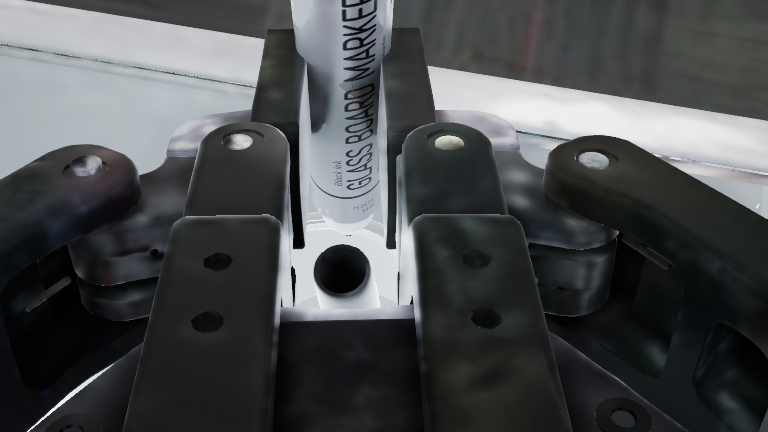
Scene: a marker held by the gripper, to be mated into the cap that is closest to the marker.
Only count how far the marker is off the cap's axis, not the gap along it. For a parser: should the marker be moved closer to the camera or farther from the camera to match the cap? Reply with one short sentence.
It should be moved farther from the camera.

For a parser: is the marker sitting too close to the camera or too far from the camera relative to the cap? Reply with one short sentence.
It is too close to the camera.

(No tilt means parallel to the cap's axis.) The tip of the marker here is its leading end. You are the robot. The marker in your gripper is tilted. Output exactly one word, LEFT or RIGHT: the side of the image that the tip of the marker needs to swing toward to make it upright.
RIGHT

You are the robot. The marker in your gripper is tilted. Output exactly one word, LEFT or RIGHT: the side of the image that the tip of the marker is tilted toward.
LEFT

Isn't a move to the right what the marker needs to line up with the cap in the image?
No
